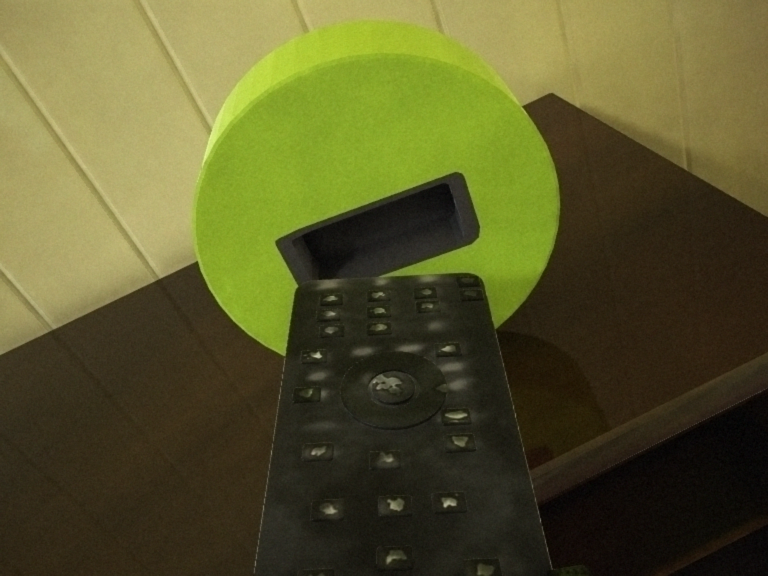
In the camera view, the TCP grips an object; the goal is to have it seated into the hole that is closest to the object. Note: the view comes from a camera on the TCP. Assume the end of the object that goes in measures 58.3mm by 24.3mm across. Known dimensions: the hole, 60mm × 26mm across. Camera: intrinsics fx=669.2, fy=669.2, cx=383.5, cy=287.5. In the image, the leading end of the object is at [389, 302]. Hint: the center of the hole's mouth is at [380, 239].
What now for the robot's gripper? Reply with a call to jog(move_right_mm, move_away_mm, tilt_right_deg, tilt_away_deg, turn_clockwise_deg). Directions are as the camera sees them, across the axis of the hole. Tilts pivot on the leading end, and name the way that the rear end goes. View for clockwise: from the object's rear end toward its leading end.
jog(0.5, -1.5, 4, 0, -17)
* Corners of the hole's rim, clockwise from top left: [289, 238], [448, 180], [468, 239], [317, 292]
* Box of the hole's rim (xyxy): [289, 180, 468, 292]
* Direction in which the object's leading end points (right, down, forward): [-0.02, -0.60, 0.80]
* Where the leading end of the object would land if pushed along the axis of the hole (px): [379, 242]
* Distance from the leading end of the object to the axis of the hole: 1.6 mm
